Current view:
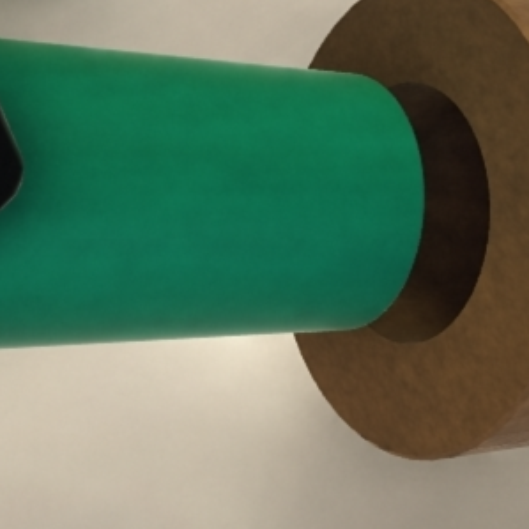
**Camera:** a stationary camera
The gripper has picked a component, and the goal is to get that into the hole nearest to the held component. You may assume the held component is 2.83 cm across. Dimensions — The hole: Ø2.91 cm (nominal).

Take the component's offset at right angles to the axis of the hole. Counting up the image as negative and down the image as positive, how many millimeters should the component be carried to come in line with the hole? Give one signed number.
+1.1 mm
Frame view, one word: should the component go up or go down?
down
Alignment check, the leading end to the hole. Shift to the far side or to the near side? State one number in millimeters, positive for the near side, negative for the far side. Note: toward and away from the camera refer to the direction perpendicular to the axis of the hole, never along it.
3.1
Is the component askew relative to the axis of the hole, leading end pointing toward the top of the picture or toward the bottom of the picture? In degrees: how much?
0°
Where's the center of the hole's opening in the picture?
(404, 212)
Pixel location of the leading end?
(347, 201)
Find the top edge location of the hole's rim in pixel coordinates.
(406, 82)
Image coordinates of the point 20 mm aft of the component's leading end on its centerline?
(184, 197)
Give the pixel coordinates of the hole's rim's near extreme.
(490, 213)
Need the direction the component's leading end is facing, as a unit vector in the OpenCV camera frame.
[0.74, 0.06, 0.67]
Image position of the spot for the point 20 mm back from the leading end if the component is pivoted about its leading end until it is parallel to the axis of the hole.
(183, 198)
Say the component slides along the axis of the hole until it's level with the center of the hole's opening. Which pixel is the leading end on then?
(387, 201)
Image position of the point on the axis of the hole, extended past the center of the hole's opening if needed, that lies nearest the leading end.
(363, 211)
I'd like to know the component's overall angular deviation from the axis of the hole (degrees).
0°
